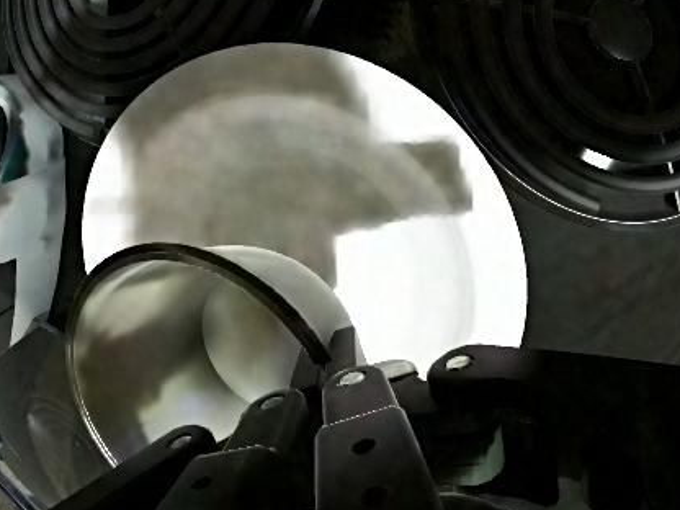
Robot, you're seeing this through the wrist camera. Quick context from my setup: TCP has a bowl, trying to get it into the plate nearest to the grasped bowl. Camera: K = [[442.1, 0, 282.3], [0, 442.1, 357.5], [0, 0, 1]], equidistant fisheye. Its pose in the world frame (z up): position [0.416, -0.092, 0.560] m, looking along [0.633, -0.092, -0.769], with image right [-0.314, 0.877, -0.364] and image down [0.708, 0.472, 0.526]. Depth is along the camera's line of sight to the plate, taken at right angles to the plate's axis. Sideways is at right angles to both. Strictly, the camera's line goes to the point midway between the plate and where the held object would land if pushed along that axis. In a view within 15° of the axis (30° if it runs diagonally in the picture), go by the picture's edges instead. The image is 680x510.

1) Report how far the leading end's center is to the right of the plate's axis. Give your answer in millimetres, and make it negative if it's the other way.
14.5
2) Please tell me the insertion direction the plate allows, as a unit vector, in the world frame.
[0.00, 0.00, -1.00]
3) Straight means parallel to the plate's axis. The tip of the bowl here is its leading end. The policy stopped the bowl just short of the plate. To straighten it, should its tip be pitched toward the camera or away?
Its tip should be pitched toward the camera.
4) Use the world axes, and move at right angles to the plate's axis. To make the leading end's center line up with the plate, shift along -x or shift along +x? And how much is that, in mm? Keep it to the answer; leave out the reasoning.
9.6 mm +x
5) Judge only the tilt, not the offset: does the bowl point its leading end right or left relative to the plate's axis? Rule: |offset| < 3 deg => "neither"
right
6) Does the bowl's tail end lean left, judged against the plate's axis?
yes
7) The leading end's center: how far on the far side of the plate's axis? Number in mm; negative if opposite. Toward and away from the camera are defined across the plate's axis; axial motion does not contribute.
-14.1
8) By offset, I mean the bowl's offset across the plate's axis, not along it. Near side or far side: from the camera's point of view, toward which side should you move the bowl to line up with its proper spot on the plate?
Far side
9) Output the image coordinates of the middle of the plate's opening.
(261, 302)
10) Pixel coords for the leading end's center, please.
(270, 342)
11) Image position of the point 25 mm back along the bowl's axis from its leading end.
(240, 370)
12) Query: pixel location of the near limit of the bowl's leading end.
(324, 284)
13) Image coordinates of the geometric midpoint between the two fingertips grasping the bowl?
(338, 363)
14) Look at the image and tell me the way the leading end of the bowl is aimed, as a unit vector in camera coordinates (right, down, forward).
[0.41, -0.41, 0.82]
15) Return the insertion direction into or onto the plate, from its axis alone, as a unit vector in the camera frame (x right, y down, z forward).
[0.36, -0.53, 0.77]
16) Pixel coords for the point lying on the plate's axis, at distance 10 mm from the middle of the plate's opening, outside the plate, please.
(252, 311)
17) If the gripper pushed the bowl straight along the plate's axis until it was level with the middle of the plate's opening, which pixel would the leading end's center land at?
(301, 303)
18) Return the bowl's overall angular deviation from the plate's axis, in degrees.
7
